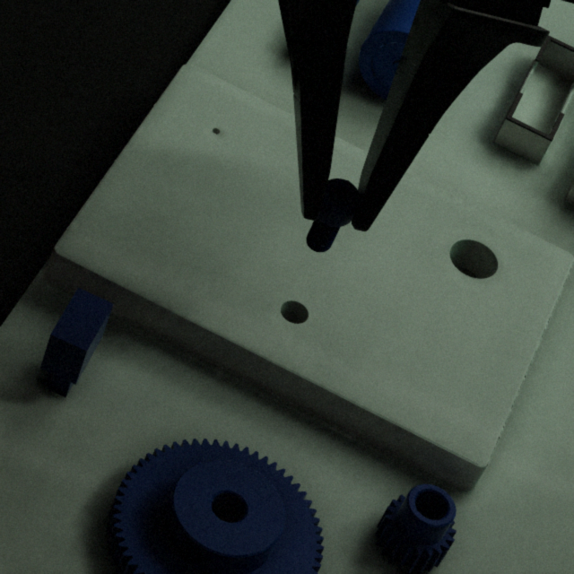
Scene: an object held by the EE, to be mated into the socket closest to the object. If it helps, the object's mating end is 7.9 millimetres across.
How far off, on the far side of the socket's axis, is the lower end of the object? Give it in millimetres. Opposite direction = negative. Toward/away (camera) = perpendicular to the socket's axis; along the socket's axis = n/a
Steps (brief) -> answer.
Bottom at (318, 241), socket at (294, 312)
Gap along the axis ≈ 34.9 mm
Pushed straight in, it lands at (287, 313)
Its miss has a component of 4.6 px closer to the camera
Scale that way ≈ 2.32 px/mm
Offset = 4.6 / 2.32 = 2.0 mm
Answer: -2.0
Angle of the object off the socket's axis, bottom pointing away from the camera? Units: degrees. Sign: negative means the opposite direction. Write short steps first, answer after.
If it were straight, the object would be seen about 45° from end-on
It's seen about 32° from end-on
Its back end leans 45 - 32 = 13° closer to the camera, so its bottom points farther from the camera
Answer: 13
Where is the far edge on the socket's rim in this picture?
(298, 302)
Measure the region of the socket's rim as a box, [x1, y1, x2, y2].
[280, 301, 308, 323]
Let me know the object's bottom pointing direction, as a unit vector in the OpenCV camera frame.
[-0.21, 0.46, 0.86]
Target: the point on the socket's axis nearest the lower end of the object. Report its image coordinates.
(326, 240)
